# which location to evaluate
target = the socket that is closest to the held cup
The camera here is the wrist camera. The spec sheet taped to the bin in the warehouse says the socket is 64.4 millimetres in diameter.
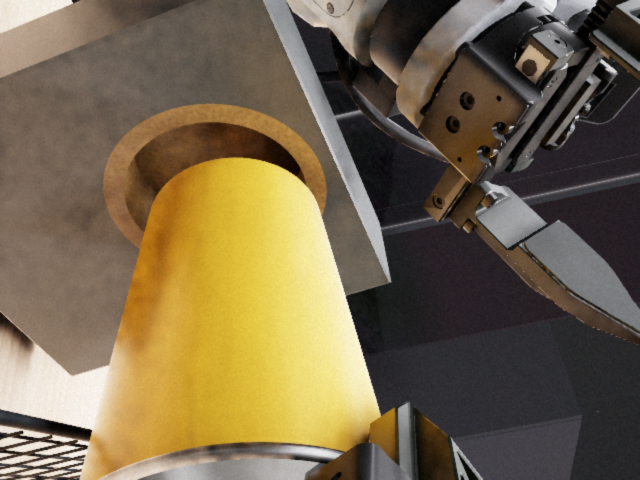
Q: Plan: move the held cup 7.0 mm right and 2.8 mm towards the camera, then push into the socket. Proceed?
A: Not yet. That move goes the wrong way. Move the held cup 7.0 mm left and 2.8 mm towards the camera. Then push it straight in.
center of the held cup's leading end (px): [236, 221]
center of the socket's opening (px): [217, 197]
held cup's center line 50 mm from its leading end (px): [238, 333]
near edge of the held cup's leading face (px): [239, 154]
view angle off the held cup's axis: 43°
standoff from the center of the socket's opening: 8.8 mm
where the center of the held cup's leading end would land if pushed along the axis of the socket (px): [236, 204]
